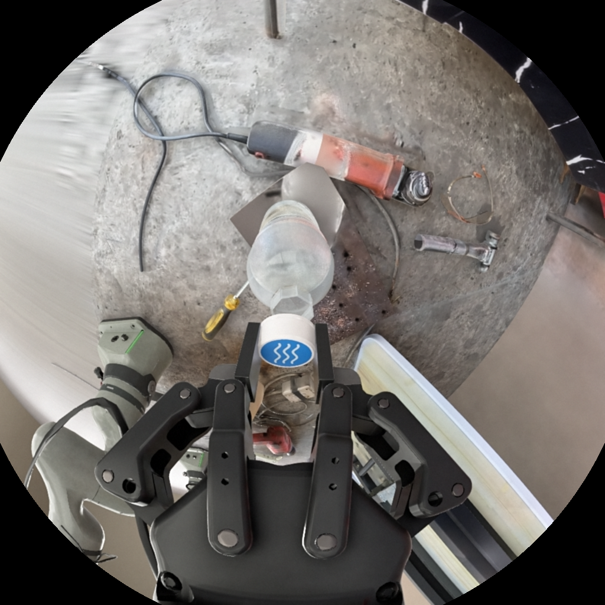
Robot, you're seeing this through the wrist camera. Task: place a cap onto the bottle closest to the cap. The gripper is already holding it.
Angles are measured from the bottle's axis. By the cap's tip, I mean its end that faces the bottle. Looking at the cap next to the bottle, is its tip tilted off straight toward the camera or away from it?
Its tip is tilted off toward the camera.
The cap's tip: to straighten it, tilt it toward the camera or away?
Away, by 11°.
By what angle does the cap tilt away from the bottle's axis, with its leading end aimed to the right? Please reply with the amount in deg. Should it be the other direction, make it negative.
4
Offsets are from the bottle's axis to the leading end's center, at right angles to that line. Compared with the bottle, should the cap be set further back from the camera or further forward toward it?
Further forward
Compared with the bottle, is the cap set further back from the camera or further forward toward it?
Further back
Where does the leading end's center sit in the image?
(287, 332)
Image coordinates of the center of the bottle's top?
(292, 312)
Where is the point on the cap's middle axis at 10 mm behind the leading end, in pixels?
(286, 347)
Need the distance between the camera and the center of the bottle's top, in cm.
13.5 cm
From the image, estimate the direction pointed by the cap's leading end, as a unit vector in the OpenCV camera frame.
[0.01, -0.70, 0.71]
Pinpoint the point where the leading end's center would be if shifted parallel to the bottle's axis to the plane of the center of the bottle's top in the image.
(287, 318)
